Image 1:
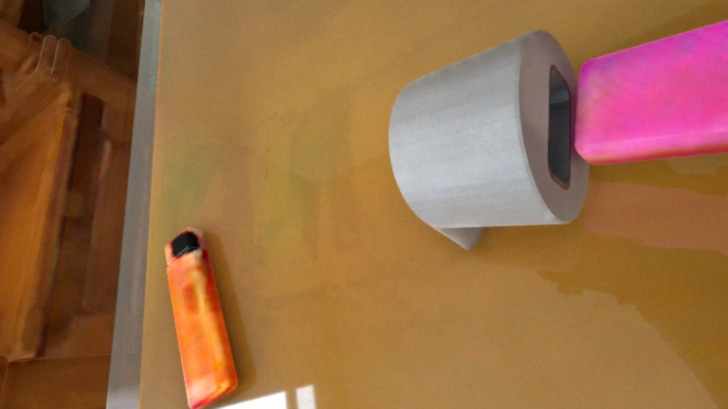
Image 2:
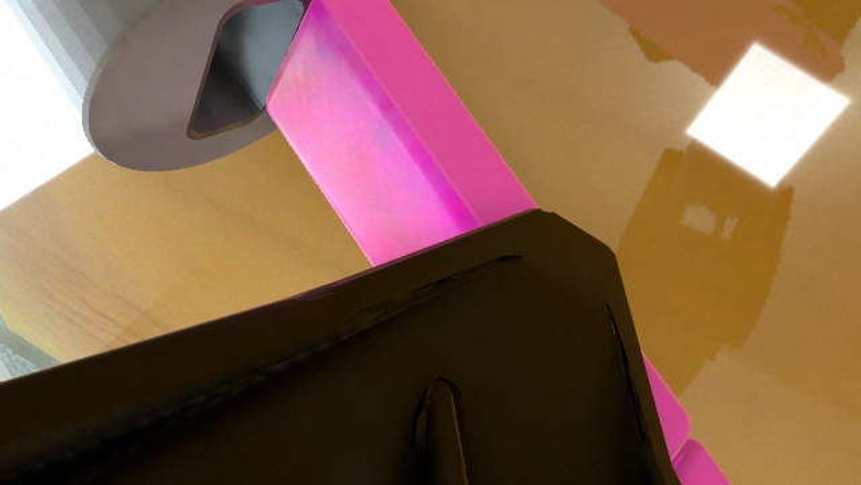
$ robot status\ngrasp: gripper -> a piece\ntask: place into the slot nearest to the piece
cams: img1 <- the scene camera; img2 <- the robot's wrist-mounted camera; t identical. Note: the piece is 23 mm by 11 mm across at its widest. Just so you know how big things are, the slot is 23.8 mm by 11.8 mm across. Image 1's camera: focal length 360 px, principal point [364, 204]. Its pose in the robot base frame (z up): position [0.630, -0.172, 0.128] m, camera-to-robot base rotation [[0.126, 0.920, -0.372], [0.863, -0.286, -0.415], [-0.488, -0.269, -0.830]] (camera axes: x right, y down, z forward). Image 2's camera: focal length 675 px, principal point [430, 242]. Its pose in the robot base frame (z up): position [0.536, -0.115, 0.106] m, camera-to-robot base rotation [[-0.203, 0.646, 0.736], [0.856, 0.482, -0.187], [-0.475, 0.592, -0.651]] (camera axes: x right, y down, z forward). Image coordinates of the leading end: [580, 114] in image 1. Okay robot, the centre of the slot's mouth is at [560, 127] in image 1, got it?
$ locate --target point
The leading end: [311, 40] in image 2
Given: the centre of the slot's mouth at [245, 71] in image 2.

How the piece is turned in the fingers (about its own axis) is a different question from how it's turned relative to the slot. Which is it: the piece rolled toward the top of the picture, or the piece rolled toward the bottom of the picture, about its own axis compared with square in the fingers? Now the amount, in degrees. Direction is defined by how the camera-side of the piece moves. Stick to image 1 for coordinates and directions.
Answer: Down, 9°
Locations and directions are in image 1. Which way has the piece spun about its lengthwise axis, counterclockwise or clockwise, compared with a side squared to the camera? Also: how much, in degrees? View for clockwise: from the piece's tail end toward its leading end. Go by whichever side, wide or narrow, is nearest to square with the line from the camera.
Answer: Clockwise, 27°
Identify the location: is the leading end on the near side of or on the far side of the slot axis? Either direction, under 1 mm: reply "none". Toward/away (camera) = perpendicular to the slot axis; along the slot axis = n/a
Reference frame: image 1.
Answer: Far side
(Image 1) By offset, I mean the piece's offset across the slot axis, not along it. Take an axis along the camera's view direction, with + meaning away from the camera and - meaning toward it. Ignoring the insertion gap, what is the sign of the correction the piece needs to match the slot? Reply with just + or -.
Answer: -
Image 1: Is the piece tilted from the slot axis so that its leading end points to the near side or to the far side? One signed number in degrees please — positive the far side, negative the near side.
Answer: +1
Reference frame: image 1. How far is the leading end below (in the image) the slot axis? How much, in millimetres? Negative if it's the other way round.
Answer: -1.7
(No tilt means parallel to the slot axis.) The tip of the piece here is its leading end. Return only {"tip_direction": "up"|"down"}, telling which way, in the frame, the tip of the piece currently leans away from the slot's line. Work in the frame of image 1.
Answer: {"tip_direction": "up"}
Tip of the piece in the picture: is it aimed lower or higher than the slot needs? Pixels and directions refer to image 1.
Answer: higher
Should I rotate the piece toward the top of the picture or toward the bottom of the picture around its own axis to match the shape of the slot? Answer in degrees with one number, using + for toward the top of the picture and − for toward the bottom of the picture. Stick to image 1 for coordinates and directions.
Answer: +1
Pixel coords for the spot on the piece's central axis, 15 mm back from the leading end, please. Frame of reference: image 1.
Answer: [665, 98]
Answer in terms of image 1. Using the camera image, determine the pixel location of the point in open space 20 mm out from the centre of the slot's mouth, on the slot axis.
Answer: [682, 101]
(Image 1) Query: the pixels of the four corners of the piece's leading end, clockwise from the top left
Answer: [576, 60], [589, 81], [585, 167], [570, 152]
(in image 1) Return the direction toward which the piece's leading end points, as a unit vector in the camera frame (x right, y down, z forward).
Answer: [-0.68, 0.03, 0.73]
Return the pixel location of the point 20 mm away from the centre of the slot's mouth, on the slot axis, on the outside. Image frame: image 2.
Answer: [333, 192]
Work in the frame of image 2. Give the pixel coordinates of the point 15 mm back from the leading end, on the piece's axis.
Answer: [376, 133]
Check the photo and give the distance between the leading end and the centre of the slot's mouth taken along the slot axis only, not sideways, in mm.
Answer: 1.9 mm
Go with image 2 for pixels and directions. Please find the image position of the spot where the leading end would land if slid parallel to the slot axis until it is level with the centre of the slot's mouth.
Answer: [303, 29]
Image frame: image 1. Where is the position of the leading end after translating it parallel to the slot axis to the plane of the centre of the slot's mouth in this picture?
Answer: [571, 117]
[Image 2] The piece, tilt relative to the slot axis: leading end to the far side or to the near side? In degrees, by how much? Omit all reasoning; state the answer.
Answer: Near side, 2°
